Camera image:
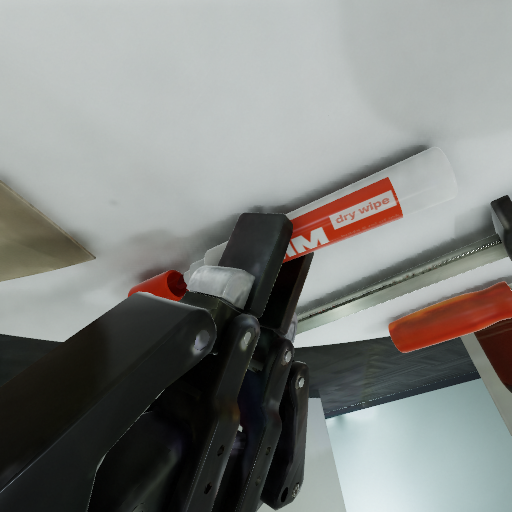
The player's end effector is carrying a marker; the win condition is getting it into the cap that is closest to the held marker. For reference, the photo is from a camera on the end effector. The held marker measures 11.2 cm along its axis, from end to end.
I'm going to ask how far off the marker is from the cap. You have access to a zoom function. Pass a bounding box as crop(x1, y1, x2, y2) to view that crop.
crop(130, 230, 230, 330)
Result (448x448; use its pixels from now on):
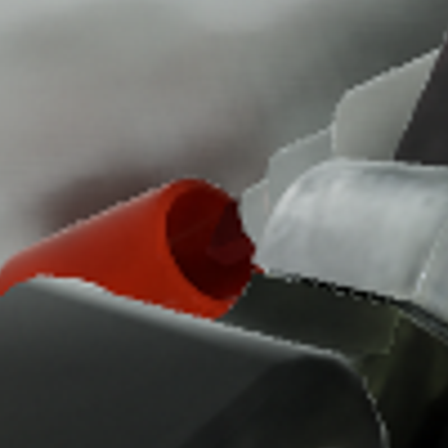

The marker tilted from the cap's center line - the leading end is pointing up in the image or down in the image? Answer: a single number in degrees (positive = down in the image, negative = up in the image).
-5

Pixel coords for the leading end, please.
(216,246)

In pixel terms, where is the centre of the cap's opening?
(212,244)

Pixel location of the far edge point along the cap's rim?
(246,226)

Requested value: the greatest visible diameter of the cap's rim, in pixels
119 px

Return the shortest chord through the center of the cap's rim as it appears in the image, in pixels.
80 px

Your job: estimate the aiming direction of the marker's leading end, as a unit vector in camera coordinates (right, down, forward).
[-0.87, 0.36, 0.34]

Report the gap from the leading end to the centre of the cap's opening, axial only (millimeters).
0.4 mm

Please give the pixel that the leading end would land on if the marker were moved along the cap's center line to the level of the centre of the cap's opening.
(213,248)
